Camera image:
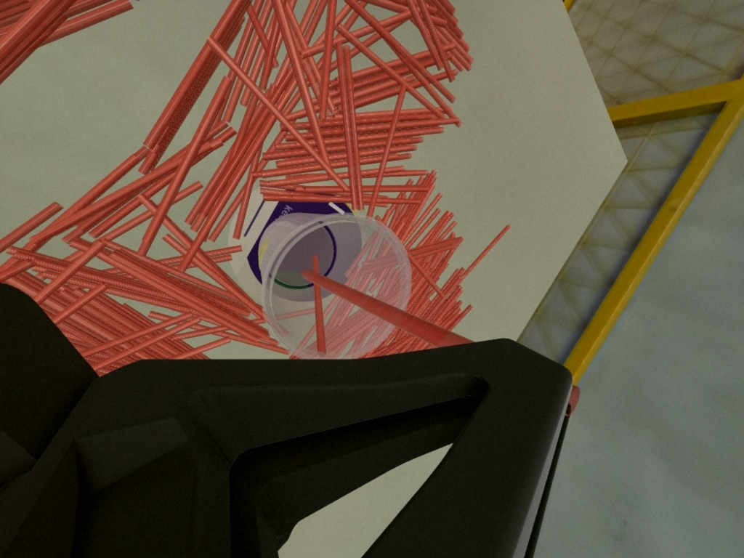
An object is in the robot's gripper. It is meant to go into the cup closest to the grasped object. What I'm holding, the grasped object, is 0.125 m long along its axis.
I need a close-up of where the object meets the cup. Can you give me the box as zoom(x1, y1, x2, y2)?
zoom(100, 60, 490, 450)
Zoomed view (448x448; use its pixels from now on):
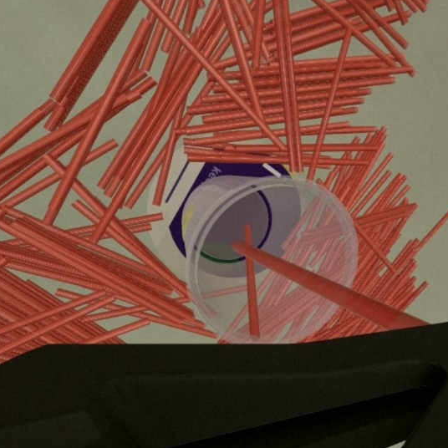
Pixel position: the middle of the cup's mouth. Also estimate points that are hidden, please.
[282, 268]
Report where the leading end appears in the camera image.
[237, 245]
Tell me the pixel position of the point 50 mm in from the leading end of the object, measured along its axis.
[293, 272]
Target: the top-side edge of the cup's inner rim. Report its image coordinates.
[280, 185]
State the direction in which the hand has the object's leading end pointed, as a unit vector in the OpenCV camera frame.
[-0.57, -0.20, 0.80]
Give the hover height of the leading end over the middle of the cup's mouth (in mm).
3 mm
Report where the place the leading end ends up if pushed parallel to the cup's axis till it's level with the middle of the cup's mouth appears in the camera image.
[236, 244]
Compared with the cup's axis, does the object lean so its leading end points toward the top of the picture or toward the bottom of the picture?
Down
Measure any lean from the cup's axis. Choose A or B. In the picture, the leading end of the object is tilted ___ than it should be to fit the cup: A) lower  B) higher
A
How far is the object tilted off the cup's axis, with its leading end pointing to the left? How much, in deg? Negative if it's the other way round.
9
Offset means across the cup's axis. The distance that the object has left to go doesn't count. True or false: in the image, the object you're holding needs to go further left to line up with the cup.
False
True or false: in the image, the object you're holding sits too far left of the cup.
True
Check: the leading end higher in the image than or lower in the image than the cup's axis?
Higher
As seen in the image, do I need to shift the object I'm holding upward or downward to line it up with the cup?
downward
